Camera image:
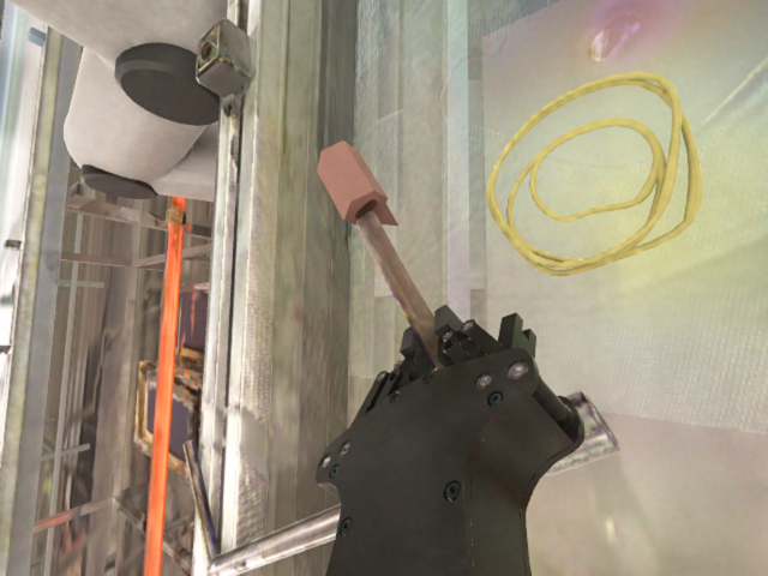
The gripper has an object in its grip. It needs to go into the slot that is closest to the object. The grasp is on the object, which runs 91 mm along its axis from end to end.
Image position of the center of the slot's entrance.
(366, 209)
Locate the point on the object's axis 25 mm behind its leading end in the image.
(386, 255)
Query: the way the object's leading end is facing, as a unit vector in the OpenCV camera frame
[-0.48, -0.85, 0.22]
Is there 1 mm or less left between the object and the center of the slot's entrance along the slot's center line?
yes
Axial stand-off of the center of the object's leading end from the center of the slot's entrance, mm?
1 mm
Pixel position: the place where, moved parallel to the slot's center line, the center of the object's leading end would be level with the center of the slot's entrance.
(363, 216)
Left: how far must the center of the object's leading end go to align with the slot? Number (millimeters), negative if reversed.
-3
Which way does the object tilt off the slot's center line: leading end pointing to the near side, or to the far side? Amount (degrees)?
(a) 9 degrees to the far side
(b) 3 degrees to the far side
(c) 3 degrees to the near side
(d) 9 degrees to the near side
d
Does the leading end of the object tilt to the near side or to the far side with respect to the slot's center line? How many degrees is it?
9 degrees to the near side
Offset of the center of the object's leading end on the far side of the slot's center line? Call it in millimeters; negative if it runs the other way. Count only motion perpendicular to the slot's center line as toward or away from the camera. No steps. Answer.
4
